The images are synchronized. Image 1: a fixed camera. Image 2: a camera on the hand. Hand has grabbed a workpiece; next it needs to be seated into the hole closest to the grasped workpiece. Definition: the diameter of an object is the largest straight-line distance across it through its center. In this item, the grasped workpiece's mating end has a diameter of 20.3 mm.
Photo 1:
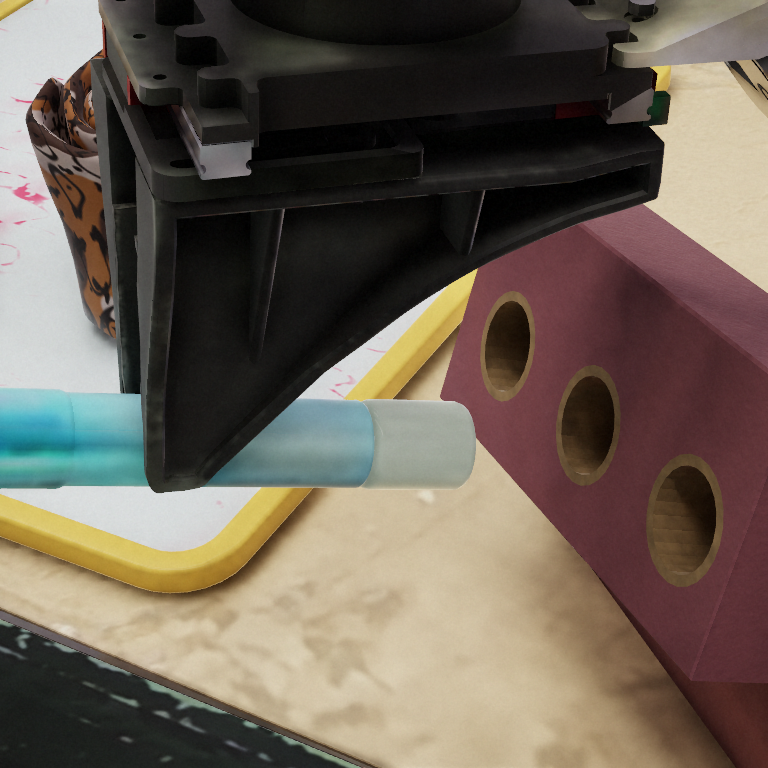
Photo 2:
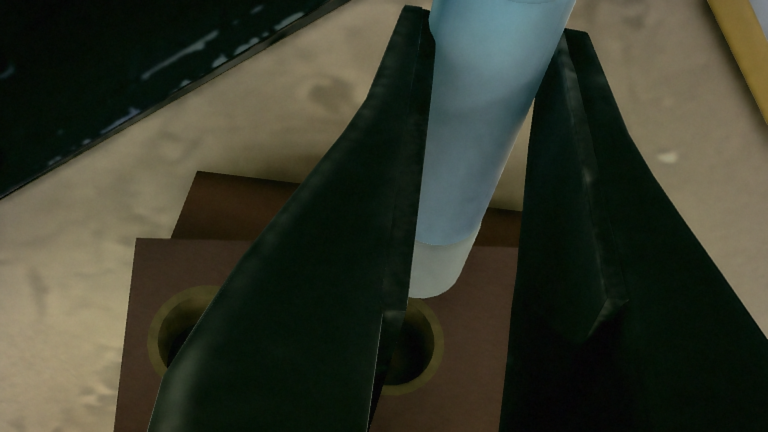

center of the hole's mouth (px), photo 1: [587, 425]
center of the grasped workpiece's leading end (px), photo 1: [460, 445]
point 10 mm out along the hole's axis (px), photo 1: [550, 421]
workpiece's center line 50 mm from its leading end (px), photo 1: [254, 442]
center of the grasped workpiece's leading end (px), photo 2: [416, 261]
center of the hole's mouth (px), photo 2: [389, 340]
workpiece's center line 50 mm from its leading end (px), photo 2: [458, 132]
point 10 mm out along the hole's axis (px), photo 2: [394, 328]
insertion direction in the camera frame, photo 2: [-0.11, 0.44, 0.89]
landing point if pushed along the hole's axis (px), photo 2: [400, 305]
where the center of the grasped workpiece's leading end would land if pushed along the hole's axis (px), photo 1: [569, 455]
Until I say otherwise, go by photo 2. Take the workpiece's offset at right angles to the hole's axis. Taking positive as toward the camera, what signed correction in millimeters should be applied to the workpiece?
+10.2 mm
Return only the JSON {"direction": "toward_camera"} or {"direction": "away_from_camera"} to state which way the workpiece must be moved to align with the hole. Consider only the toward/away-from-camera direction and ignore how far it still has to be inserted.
{"direction": "toward_camera"}
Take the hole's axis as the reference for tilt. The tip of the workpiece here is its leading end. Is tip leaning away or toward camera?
toward
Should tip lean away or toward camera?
away
